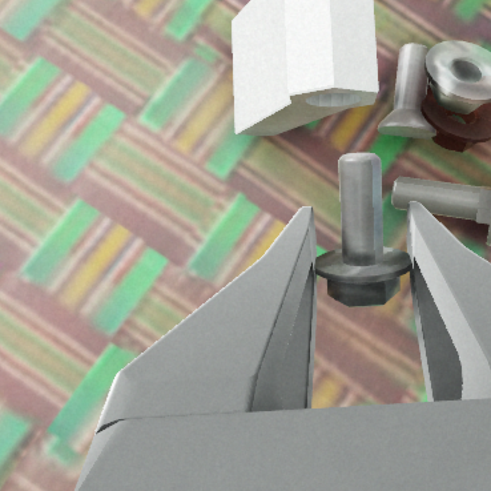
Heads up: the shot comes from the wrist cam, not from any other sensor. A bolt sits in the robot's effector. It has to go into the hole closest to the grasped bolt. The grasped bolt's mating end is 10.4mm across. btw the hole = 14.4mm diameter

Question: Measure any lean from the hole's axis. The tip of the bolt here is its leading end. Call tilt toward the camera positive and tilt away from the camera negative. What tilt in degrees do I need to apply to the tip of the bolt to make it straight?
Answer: -15.3°
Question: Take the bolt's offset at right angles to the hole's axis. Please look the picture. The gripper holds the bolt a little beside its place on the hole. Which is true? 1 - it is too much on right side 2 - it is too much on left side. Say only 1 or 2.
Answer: 1
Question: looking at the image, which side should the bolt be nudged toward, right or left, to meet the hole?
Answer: left
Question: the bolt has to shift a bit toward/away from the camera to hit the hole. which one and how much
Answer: away, 5 mm
